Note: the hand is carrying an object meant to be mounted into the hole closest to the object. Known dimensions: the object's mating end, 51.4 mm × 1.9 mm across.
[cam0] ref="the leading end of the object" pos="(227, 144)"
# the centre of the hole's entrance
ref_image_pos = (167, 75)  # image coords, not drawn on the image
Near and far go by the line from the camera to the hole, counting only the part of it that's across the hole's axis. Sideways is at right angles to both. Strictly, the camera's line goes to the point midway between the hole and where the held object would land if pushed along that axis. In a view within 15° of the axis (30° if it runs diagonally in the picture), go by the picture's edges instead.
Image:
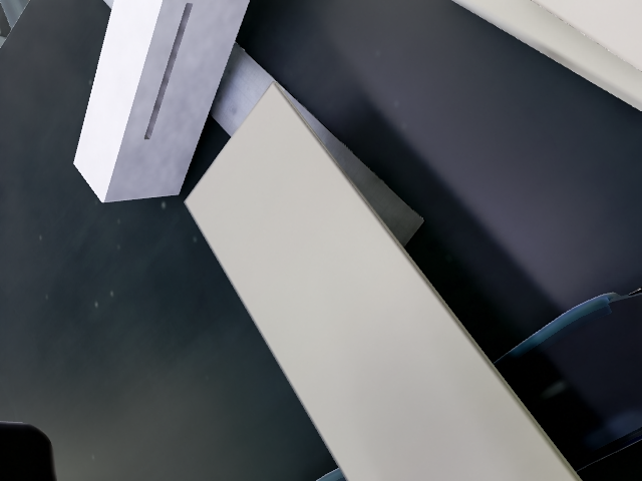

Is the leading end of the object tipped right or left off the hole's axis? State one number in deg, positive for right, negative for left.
7
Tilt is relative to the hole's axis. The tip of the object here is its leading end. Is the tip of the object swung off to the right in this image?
Yes.
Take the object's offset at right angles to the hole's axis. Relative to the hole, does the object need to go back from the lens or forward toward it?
Forward toward the lens, 3.4 mm.
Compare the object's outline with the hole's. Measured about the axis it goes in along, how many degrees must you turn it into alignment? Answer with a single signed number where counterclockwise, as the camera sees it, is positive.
+13 degrees
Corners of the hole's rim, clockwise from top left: (186, 2), (193, 3), (150, 139), (143, 139)
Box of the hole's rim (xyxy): [143, 2, 193, 139]
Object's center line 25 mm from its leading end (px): (264, 200)
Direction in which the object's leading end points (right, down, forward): [-0.51, -0.73, 0.46]
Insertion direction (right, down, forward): [-0.61, -0.65, 0.46]
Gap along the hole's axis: 36.3 mm
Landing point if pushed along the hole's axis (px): (170, 82)
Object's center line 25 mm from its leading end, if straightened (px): (273, 193)
